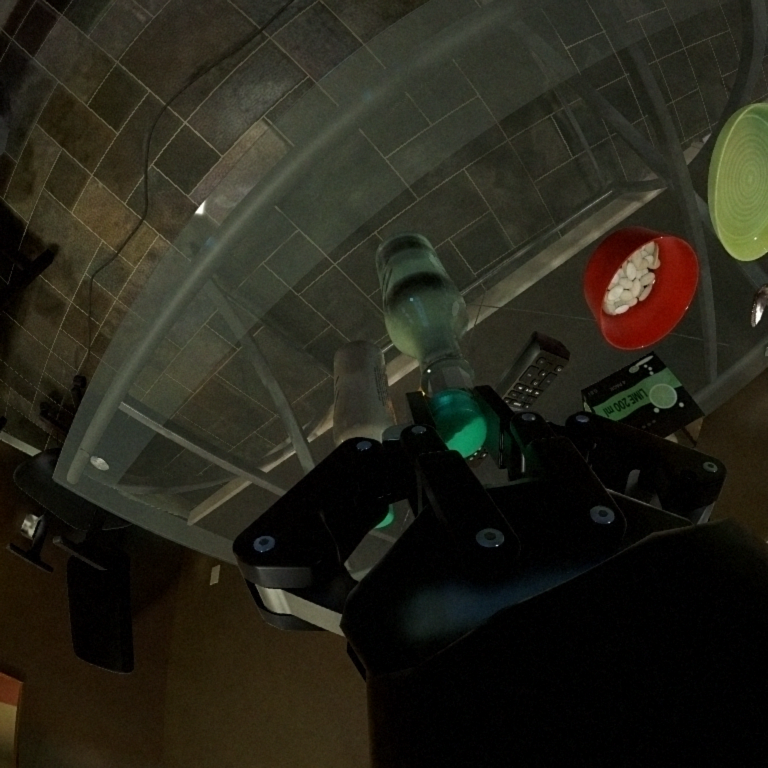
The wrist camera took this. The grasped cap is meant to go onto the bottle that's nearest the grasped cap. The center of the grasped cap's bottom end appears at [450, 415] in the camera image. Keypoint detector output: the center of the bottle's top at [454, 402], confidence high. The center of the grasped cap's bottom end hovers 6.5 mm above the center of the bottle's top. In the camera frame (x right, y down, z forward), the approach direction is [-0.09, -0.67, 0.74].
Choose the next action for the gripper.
Swing the grasped cap's rear end 4° left and 18° farther from the camera, pivoting on its leading end. Move the grasped cap 3.8 mm right. Then guide it straight on.
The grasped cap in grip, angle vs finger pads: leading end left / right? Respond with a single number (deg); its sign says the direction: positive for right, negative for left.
0
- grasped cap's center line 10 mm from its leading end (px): [454, 426]
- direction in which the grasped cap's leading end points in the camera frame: [-0.05, -0.40, 0.92]
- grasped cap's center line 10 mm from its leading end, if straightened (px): [455, 432]
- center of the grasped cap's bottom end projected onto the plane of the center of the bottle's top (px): [446, 404]
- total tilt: 19°
